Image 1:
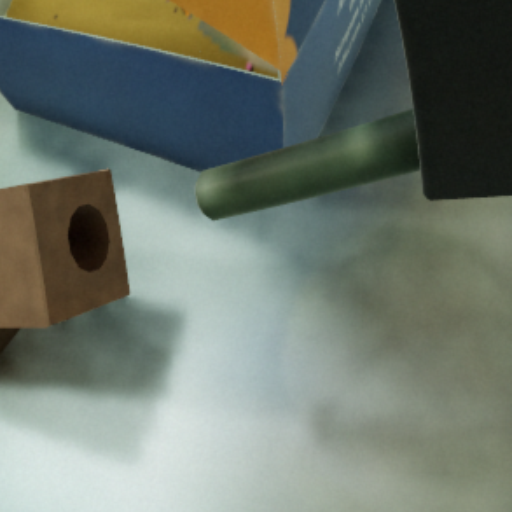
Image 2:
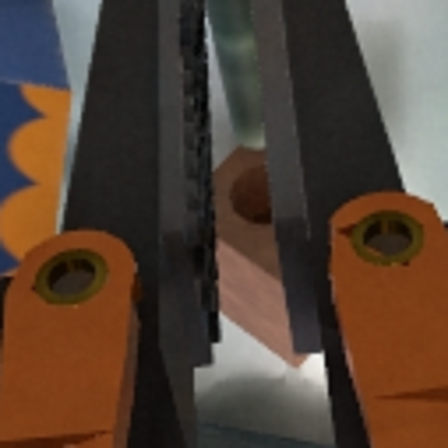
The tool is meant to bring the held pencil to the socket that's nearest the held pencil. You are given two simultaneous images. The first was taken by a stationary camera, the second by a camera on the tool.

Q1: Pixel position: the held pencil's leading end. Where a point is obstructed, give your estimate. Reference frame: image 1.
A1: [205, 196]
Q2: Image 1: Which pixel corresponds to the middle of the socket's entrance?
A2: [89, 238]
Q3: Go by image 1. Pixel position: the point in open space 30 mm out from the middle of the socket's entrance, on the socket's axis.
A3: [226, 219]
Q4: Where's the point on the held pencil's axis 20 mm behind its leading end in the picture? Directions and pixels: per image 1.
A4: [314, 168]
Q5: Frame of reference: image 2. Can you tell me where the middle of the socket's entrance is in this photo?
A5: [265, 194]
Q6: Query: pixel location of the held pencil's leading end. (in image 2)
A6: [257, 130]
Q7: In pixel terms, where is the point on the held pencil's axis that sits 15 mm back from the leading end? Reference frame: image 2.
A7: [248, 78]
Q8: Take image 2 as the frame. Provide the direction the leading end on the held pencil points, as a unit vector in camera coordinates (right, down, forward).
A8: [0.08, 0.59, 0.81]
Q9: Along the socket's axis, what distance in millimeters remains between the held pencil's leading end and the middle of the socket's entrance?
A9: 29.6 mm
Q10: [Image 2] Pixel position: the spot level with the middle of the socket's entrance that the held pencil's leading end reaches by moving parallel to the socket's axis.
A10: [270, 227]
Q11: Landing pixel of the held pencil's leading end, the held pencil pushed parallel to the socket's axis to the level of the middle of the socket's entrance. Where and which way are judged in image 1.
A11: [68, 218]
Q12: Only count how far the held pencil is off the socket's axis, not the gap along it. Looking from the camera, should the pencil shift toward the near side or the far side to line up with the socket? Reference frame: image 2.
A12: Far side
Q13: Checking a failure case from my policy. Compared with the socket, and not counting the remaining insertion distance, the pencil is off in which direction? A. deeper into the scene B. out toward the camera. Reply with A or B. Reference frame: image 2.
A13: B
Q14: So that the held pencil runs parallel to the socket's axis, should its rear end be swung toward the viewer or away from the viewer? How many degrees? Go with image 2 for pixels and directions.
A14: away, 3.8°
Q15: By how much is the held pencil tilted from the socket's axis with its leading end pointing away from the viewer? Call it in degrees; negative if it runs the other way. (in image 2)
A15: 3.8
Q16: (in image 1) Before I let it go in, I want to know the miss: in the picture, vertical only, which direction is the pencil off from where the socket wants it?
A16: Up
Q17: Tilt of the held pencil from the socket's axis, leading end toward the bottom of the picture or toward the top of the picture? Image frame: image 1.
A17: down
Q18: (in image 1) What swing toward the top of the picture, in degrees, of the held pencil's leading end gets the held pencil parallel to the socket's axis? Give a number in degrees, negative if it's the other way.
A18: 3.5
